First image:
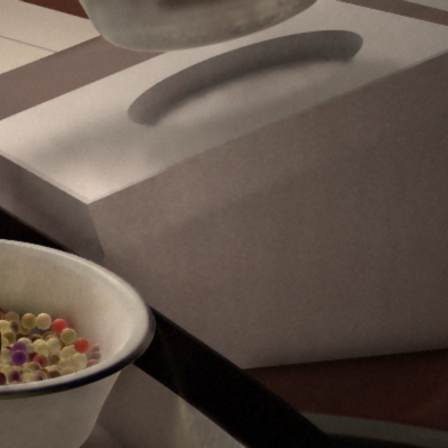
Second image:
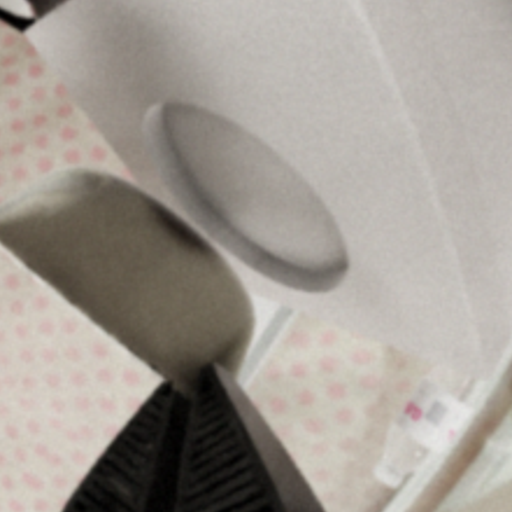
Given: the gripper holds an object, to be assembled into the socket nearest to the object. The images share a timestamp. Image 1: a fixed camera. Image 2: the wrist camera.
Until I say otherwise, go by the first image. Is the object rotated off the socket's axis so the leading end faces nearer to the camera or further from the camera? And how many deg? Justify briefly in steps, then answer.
Leading end at (222, 29)
10 mm back along its center line: (215, 2)
If it were straight, that would be at (213, 2)
The difference has a component of 0.2 px further from the camera
At about 0.61 px/mm, that's 0.2 / 0.61 = 0.3 mm
Its tail end leans asin(0.3 / 10) = 2° that way, so its leading end points nearer to the camera
Answer: 2 degrees nearer
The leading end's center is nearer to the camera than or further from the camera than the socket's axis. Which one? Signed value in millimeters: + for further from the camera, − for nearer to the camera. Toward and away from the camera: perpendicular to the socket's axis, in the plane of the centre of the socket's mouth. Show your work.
The first image: leading end at (222, 29), socket at (243, 76)
The second image: leading end at (170, 232), socket at (238, 205)
Let g be the gap along the axis, d the offset away from the first image's camera, and s the offset to the right in the first image
s ≈ -2.0 mm
In the first image it looks 17.5 mm out along the axis: 0.97 g + 0.24 d = 17.5
In the second image it looks -10.8 mm across the axis (right is positive): 0.78 d + 0.63 s = -10.8
Solving: g = 21.1 mm, d = -12.2 mm
Answer: -12.2
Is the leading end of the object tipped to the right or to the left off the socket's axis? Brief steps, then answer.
Leading end at (222, 29)
10 mm back along its center line: (215, 2)
If it were straight, that would be at (213, 2)
The difference has a component of 2.1 px to the right
At about 2.91 px/mm, that's 2.1 / 2.91 = 0.7 mm
Its tail end leans asin(0.7 / 10) = 4° that way, so its leading end points to the left
Answer: Left
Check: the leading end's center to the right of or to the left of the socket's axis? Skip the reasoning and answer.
Left
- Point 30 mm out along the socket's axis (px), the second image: (180, 270)
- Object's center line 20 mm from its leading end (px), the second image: (133, 278)
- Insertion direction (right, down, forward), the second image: [0.65, -0.70, 0.29]
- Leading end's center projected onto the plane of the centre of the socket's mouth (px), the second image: (210, 190)
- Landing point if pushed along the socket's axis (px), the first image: (240, 86)
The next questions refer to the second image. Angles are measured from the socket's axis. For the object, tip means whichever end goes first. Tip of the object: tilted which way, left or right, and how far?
4° to the left
